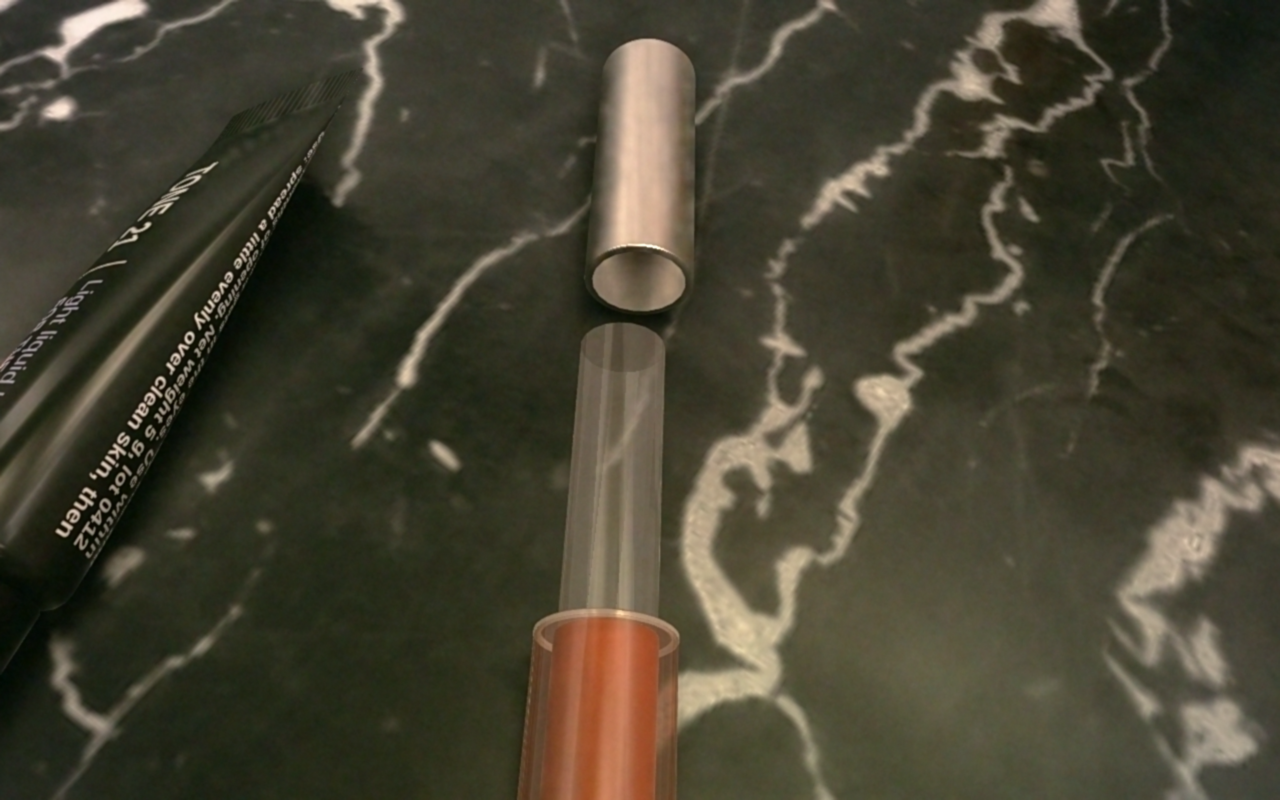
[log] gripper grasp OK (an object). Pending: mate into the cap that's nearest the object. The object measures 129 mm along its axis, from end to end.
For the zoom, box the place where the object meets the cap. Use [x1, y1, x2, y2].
[390, 140, 850, 600]
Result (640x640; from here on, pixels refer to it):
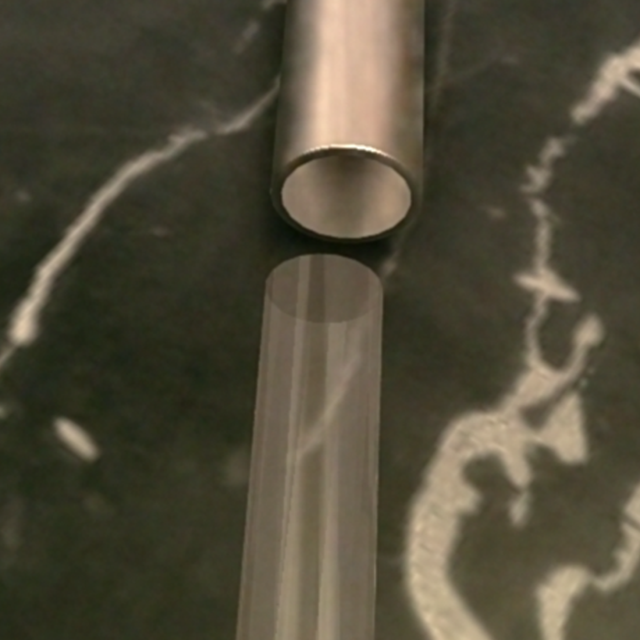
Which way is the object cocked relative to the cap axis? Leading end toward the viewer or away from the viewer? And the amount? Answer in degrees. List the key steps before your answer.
If it were straight, the object would be seen about 55° from end-on
It's seen about 54° from end-on
Its back end leans 55 - 54 = 1° toward the viewer, so its leading end points away from the viewer
So: 1 deg away
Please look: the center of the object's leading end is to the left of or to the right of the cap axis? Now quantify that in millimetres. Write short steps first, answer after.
Leading end at [324, 289], cap at [346, 198]
Gap along the axis ≈ 9.0 mm
Pushed straight in, it lands at [328, 210]
Its miss has a component of 17.0 px to the left
Scale that way ≈ 10.8 px/mm
Offset = 17.0 / 10.8 = 1.6 mm
So: 1.6 mm left
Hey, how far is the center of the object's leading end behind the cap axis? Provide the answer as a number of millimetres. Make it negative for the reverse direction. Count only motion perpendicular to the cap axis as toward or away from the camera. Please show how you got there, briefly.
Leading end at [324, 289], cap at [346, 198]
Gap along the axis ≈ 9.0 mm
Pushed straight in, it lands at [328, 210]
Its miss has a component of 13.3 px away from the viewer
Scale that way ≈ 6.8 px/mm
Offset = 13.3 / 6.8 = 2.0 mm
So: +2.0
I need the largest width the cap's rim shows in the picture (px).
129
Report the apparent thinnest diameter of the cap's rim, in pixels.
81
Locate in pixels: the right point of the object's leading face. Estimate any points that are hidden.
[382, 292]
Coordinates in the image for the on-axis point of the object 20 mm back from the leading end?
[312, 488]
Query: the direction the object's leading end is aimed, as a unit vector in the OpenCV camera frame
[0.04, -0.84, 0.54]
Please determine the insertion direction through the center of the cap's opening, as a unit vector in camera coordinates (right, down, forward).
[0.04, -0.85, 0.53]
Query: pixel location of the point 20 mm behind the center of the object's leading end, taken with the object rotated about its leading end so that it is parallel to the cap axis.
[312, 490]
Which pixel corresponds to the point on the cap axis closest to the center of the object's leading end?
[342, 278]
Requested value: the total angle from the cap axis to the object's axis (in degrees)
1
